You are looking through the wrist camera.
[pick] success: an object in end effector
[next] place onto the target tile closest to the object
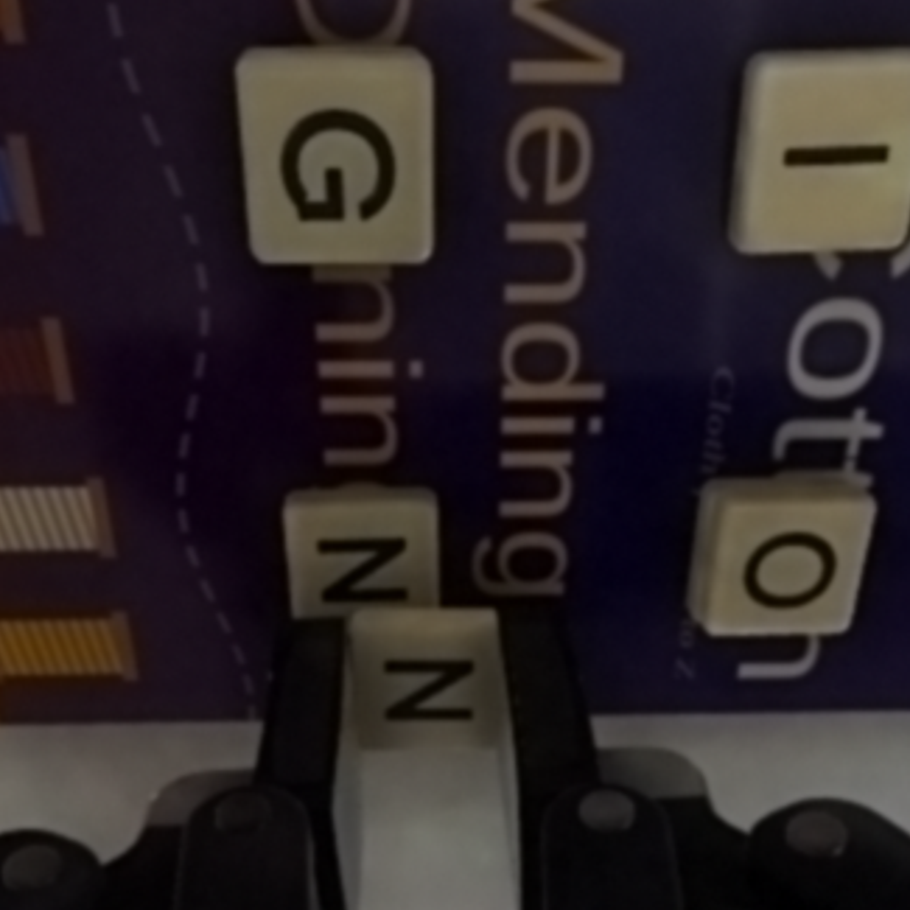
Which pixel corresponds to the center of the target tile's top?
(363, 571)
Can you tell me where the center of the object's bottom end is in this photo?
(428, 673)
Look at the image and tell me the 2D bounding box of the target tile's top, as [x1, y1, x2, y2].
[280, 499, 439, 639]
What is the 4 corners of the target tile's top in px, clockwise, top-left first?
(280, 503), (438, 499), (439, 635), (293, 639)
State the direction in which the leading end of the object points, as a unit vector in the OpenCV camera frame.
[-0.04, -0.57, 0.82]
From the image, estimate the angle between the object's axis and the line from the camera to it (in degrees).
31°
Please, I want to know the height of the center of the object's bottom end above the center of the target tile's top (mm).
6.7 mm
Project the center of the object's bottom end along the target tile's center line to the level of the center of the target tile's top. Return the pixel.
(427, 647)
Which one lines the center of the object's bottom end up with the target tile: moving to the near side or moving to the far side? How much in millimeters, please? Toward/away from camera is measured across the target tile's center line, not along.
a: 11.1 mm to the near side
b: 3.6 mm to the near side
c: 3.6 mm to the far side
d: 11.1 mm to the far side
a
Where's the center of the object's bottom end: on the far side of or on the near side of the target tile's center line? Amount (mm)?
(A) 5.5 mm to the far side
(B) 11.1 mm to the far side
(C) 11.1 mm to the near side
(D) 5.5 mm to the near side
B
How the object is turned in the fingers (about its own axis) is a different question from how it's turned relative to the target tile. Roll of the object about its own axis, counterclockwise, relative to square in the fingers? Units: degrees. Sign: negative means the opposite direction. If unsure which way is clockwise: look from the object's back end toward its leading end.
-3
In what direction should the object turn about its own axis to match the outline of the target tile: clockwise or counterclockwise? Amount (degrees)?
Counterclockwise, 1°
